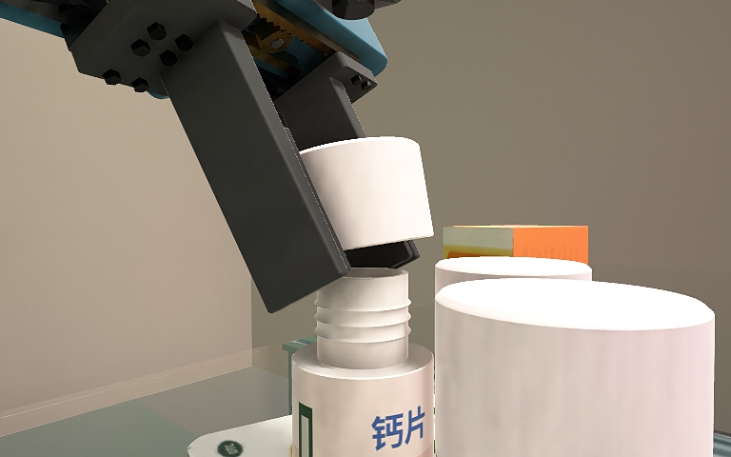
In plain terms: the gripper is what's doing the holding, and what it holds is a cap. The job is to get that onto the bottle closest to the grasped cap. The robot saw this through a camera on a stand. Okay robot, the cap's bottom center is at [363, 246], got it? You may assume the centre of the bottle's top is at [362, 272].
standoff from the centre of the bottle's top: 7.2 mm
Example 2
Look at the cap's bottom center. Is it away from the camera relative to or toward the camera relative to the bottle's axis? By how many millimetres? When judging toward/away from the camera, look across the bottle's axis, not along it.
Unclear from this view: somewhere between 3.0 mm toward and 8.0 mm away. A closer look or another angle would help.
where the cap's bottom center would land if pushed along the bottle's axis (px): [363, 272]
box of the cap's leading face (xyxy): [293, 235, 433, 257]
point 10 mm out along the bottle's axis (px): [362, 237]
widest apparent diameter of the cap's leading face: 142 px
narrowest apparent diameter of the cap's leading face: 1 px
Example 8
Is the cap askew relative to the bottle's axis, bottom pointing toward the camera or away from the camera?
toward
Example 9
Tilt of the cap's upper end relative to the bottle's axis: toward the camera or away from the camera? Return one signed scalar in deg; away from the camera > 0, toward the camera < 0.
4
